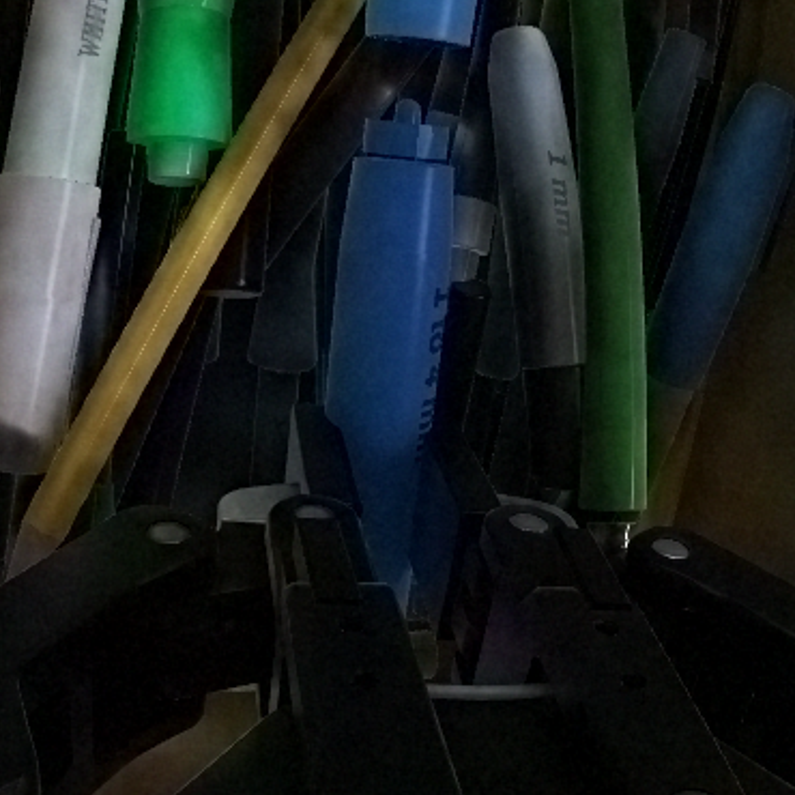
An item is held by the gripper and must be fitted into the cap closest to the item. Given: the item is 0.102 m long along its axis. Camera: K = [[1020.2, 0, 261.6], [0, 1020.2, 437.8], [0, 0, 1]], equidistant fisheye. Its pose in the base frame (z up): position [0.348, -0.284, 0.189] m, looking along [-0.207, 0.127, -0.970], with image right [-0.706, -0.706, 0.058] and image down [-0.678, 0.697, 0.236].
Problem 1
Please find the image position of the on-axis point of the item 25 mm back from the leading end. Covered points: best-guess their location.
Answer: [395, 258]
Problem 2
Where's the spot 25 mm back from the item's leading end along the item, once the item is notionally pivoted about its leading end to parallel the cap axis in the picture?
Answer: [391, 258]
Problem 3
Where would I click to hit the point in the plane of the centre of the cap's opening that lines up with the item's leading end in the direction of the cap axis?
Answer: [415, 41]
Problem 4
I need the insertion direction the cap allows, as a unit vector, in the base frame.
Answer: [0.64, -0.76, 0.10]
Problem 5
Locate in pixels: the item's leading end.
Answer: [409, 99]
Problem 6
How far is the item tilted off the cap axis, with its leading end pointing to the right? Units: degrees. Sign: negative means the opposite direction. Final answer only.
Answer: -1.2
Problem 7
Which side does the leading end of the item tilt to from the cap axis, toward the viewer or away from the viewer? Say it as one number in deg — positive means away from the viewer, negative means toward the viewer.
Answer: 0.8
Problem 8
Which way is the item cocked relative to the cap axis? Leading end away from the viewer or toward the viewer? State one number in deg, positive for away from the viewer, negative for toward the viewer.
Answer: 0.8
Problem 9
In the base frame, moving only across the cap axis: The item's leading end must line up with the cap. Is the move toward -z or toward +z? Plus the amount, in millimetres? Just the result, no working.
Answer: 1.6 mm +z
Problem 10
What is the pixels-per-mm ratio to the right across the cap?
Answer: 6.7
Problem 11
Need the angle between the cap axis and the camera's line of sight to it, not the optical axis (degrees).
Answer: 86.2
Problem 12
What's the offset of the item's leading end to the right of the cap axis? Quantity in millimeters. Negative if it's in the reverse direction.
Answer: -0.2
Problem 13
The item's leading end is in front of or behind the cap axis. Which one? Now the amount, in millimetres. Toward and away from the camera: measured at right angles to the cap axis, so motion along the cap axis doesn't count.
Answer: Hard to tell from this view: somewhere between 16.0 mm in front and 5.0 mm behind. I'd look again from closer, or from another side.
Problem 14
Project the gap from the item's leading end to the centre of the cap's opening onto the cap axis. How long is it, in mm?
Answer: 9.0 mm
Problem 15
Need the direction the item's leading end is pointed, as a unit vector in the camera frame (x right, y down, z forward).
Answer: [0.07, -0.95, -0.32]
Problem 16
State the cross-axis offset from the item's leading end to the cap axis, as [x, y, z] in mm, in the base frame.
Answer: [-0.1, 0.2, 1.6]
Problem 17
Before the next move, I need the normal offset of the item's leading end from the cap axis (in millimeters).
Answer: 1.6
